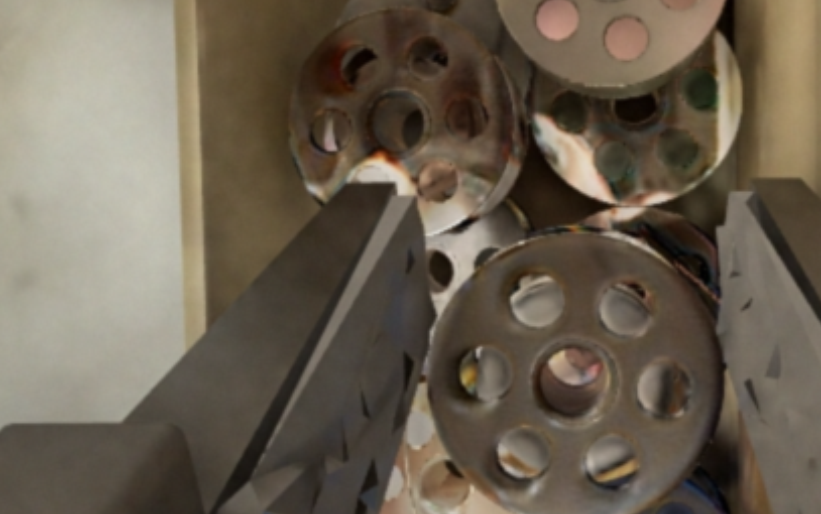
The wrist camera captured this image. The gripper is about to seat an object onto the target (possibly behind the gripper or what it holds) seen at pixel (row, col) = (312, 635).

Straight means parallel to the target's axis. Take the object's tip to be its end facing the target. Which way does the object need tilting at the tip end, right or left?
Right
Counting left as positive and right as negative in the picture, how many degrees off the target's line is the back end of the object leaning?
-4°
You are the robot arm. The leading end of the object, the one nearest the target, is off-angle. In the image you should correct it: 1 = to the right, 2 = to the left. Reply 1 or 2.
1
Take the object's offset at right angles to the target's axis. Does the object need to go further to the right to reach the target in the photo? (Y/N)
Y
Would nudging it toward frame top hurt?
No
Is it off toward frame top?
No
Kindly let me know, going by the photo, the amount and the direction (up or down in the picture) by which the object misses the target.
Down, 1.9 mm
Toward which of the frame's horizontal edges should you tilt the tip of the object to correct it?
Toward the bottom edge
